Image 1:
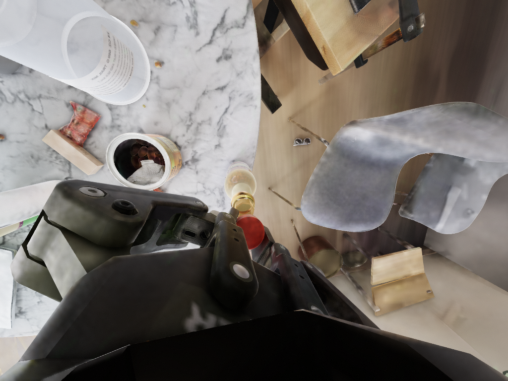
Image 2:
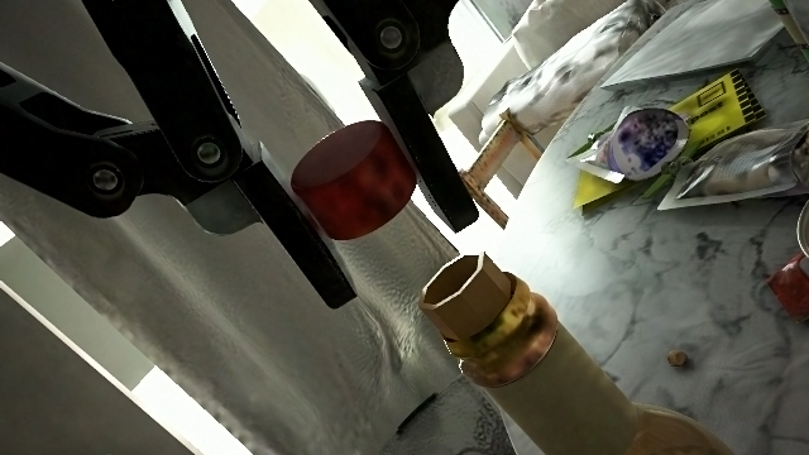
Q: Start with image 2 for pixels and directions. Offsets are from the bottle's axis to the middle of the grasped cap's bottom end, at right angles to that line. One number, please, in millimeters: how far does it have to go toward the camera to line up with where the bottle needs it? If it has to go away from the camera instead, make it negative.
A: +3.1 mm

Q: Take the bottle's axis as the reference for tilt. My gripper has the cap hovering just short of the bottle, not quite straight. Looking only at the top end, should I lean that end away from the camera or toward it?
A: Away from the camera.

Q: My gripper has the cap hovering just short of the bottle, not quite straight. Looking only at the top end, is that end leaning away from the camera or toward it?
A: Toward the camera.

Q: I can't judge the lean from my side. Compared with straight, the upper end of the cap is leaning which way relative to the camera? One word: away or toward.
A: toward

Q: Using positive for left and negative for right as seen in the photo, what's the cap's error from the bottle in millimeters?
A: +2.1 mm

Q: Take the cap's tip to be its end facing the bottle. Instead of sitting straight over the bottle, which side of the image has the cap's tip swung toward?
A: Left

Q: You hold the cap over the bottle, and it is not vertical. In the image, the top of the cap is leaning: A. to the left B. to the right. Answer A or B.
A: B
